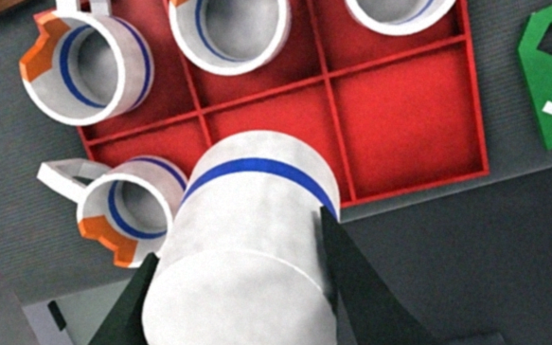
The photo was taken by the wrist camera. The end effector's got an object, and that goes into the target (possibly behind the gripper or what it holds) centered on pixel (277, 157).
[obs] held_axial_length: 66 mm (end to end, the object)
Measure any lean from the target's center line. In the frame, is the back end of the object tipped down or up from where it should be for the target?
down
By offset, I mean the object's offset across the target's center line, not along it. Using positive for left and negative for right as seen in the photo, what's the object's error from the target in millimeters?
-4.6 mm
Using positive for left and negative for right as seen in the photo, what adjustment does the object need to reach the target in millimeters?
+4.6 mm
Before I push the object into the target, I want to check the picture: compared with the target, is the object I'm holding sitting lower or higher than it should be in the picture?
higher
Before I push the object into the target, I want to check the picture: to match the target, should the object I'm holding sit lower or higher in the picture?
lower
